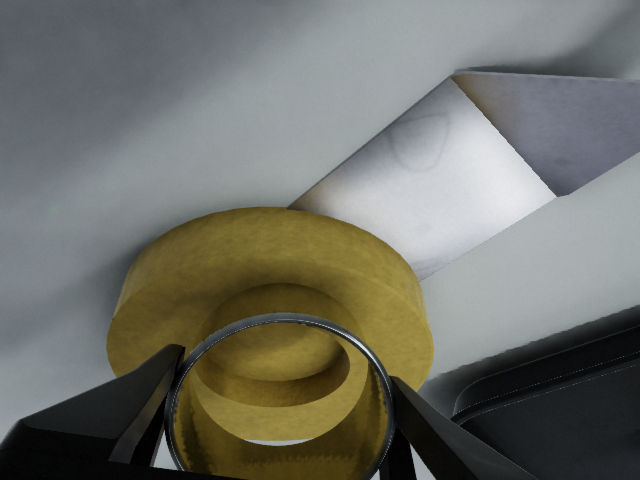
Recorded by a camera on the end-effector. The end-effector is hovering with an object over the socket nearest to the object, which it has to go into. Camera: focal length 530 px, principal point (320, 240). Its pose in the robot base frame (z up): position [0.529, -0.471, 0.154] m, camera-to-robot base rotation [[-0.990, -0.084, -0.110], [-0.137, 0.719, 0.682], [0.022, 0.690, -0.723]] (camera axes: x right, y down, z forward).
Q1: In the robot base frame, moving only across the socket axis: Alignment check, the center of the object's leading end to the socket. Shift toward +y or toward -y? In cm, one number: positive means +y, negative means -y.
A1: 3.1
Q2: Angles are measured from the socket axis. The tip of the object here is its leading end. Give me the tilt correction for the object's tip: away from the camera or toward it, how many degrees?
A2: Toward the camera, 30°
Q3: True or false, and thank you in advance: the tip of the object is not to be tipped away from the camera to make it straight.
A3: True
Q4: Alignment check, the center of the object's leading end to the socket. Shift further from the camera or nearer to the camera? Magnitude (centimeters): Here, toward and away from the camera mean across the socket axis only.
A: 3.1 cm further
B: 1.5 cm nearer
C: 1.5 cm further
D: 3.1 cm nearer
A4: A
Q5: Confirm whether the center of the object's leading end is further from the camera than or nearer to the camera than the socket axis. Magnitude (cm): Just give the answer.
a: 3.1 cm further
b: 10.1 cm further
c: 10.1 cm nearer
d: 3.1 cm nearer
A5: d
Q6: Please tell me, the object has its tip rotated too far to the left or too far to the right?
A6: Too far to the left.
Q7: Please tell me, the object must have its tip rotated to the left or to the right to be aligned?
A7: To the right.
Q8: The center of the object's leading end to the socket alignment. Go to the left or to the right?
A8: left
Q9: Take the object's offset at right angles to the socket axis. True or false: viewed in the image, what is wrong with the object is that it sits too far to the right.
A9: True
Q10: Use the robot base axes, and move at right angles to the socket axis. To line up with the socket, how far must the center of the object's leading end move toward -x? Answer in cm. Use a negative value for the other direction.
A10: -0.1
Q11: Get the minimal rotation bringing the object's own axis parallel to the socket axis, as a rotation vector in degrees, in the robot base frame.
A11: [-30, 0, 0]
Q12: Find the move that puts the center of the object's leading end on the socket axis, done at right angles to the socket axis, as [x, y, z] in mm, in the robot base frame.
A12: [1.3, 30.6, 0.0]
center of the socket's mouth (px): (272, 368)
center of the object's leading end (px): (280, 367)
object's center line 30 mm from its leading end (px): (282, 413)
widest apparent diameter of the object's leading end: 179 px
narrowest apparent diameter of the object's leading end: 162 px
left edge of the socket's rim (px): (194, 366)
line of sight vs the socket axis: 57°
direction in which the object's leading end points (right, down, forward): [-0.09, -0.24, 0.97]
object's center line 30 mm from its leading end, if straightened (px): (277, 447)
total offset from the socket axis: 3.1 cm
